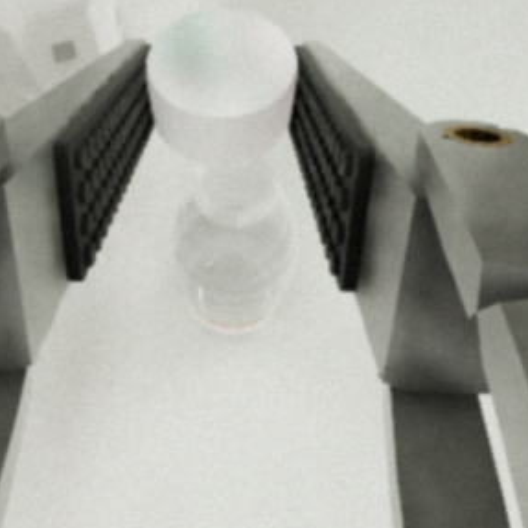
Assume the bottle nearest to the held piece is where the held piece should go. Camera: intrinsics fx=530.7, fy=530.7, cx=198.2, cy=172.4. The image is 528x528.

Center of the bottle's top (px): x=236, y=171
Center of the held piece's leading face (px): x=221, y=113
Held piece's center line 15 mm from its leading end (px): x=221, y=70
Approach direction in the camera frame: [0.04, 0.39, 0.92]
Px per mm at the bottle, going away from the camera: 3.0
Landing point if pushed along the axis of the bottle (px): x=221, y=171
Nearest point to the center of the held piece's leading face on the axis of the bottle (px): x=240, y=113
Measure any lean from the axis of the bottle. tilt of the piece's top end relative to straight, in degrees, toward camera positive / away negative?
-10°
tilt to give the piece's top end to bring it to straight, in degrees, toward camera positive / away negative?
+10°
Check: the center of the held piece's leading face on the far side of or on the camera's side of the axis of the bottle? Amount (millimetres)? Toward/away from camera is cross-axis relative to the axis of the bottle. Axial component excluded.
0.0 mm
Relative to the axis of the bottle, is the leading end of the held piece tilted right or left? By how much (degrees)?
0°
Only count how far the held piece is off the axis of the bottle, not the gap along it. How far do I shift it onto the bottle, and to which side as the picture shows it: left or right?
4.6 mm to the right
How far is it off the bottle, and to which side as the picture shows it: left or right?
4.6 mm to the left
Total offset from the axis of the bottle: 4.6 mm
